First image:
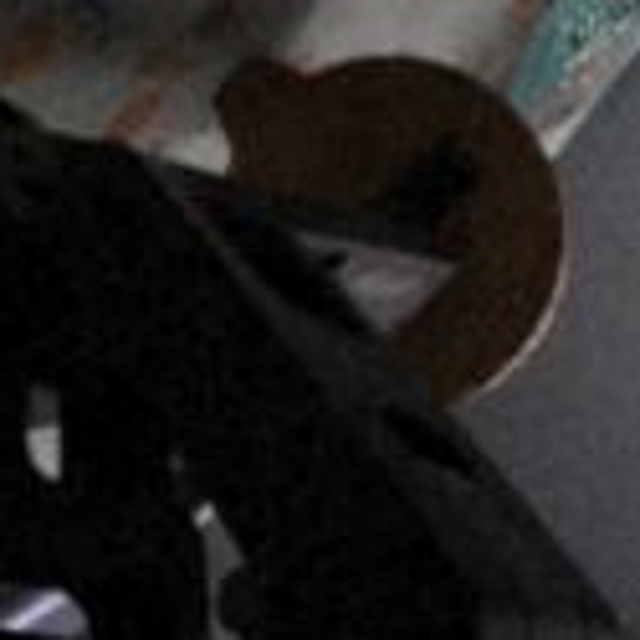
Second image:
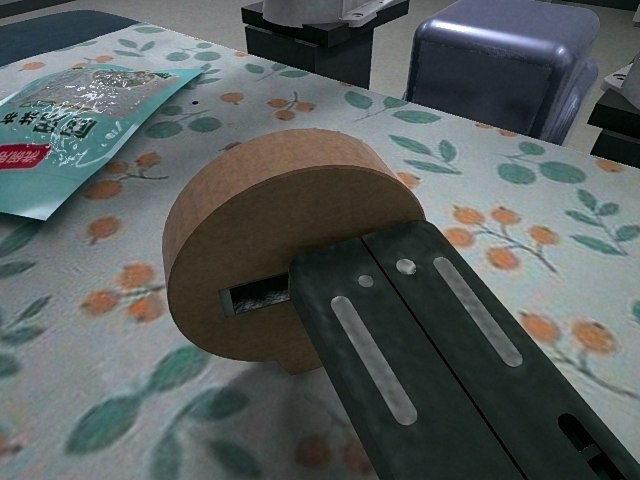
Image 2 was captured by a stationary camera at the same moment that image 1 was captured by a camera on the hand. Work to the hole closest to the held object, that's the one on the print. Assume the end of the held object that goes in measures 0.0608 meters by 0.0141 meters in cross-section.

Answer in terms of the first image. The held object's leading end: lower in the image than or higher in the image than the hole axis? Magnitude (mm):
Lower, 24.8 mm
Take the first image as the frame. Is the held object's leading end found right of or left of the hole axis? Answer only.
Left
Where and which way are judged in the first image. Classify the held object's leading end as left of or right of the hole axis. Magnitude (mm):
Left, 1.8 mm
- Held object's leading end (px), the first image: (374, 318)
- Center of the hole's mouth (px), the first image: (383, 234)
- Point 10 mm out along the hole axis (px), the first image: (376, 231)
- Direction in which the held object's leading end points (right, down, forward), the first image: [0.56, 0.01, 0.83]
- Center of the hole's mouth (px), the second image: (308, 281)
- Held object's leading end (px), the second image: (356, 248)
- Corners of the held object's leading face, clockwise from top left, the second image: (290, 257), (420, 217), (412, 240), (289, 281)
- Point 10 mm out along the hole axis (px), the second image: (316, 299)
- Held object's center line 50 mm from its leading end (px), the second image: (432, 361)
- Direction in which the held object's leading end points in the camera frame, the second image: [-0.42, -0.70, 0.58]
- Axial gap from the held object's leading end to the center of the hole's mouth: 4.5 mm
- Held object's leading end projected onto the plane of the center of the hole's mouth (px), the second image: (352, 240)
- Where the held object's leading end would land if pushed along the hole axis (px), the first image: (377, 318)
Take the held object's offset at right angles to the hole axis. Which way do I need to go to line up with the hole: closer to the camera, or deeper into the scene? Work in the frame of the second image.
Deeper into the scene.
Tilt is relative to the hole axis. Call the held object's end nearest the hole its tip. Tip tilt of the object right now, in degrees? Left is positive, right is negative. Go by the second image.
+4°
